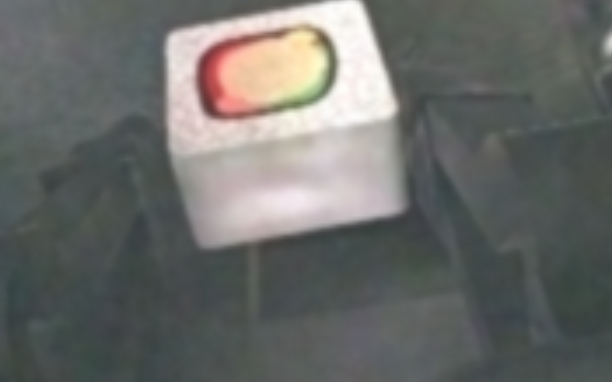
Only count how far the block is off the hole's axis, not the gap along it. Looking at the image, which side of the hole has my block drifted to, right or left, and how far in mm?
Left, 9.7 mm

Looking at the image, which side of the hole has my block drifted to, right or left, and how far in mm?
Left, 9.7 mm

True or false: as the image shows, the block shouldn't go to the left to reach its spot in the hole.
True

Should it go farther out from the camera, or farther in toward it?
Farther in toward the camera, 5.3 mm.

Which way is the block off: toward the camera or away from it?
Away from the camera, 5.3 mm.

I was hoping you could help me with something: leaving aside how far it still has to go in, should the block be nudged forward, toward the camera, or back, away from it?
forward

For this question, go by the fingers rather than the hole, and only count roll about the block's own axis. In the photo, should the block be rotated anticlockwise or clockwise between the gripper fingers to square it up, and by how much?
It should be rotated 3° clockwise between the fingers.

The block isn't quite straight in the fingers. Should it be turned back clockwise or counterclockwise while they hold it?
It should be turned back clockwise, 3 degrees.

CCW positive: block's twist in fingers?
+3°

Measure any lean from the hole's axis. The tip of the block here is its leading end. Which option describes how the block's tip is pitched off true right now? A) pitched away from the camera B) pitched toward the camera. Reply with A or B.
A
